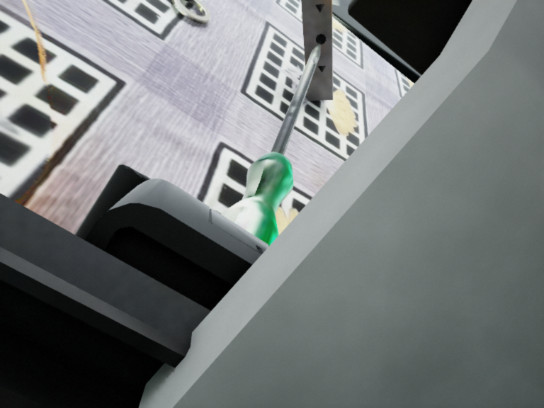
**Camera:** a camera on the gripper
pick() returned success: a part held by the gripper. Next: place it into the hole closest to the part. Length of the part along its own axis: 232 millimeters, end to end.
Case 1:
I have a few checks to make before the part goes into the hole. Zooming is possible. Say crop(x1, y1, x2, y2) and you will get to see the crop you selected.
crop(270, 0, 370, 100)
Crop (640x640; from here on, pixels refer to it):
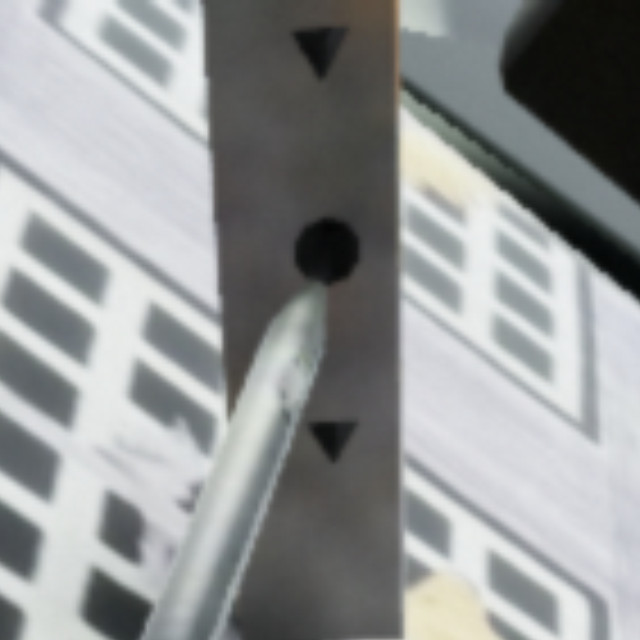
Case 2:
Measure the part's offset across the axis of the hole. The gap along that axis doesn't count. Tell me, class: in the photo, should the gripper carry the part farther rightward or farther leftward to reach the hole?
It should carry it farther rightward.
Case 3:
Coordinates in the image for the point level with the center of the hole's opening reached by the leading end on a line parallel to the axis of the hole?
(315, 276)
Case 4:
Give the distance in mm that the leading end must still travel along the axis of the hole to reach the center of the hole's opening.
4.3 mm
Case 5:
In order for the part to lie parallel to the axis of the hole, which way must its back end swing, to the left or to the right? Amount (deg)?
7° right
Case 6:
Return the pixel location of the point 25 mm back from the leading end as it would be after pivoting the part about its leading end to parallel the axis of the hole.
(304, 386)
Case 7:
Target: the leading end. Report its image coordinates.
(314, 291)
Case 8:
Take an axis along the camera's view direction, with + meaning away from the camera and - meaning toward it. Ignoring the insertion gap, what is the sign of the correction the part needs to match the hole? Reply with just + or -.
-
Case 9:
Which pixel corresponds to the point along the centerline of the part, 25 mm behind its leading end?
(277, 376)
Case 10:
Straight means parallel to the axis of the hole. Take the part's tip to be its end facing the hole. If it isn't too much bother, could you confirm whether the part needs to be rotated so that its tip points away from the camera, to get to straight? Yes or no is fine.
No
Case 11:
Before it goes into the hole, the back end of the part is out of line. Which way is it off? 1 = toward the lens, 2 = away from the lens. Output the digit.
1
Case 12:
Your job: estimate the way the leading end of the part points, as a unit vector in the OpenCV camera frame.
[0.24, -0.65, 0.72]
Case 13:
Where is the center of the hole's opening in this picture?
(327, 252)
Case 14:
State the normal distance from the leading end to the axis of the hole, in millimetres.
2.9
